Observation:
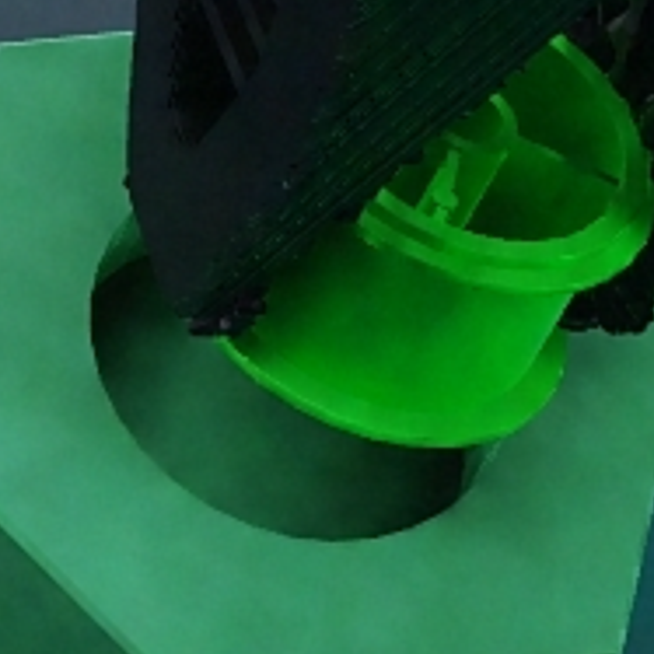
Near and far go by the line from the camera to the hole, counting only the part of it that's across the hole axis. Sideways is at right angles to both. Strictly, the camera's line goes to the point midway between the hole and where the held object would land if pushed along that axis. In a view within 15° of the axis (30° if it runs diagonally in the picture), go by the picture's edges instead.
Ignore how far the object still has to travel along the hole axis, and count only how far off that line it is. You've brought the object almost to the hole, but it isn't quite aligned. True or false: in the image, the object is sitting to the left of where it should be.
False
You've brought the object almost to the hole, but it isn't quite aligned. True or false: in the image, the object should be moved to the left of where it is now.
True
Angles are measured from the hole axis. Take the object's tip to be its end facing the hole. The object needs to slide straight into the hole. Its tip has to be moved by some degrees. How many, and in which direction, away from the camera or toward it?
15 degrees, away from the camera.
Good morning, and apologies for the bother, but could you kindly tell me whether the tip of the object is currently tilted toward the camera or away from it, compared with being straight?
Toward
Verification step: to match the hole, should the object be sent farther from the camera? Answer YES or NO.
NO
